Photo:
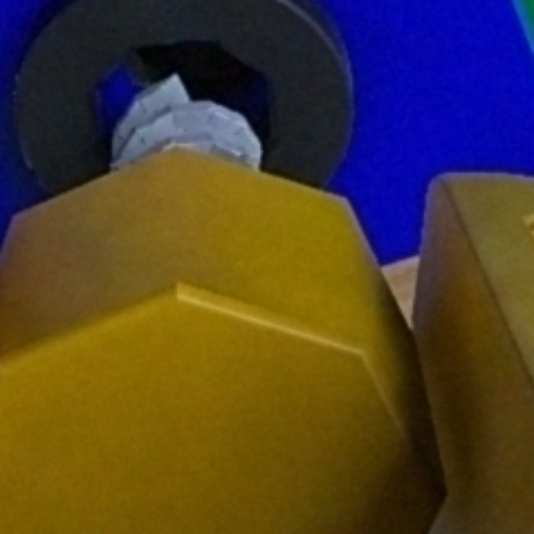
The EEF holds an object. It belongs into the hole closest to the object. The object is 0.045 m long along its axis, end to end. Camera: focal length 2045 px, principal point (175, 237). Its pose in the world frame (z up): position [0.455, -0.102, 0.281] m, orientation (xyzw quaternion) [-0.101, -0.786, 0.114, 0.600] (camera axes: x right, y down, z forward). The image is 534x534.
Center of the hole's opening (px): (184, 119)

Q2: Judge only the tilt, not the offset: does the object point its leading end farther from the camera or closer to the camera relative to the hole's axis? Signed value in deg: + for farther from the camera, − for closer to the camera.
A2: 11

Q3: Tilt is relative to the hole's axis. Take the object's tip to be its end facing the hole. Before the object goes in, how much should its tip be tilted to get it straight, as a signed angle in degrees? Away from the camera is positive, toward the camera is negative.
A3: -11°

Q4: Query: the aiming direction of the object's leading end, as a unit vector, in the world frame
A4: [-0.87, -0.49, -0.09]
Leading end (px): (184, 139)

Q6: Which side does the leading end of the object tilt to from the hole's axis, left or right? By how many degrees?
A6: 1 degree left

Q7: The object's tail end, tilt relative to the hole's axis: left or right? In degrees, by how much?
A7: 1 degree right
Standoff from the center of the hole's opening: 2 mm
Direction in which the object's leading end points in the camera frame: [0.00, -0.46, 0.89]

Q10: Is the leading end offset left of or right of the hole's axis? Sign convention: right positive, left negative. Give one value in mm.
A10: 0

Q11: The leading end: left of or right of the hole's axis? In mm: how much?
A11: 0 mm
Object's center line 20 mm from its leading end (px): (187, 276)

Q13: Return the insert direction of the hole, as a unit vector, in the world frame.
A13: [-0.77, -0.64, 0.00]
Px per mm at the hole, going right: 14.2
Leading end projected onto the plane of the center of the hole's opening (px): (185, 122)
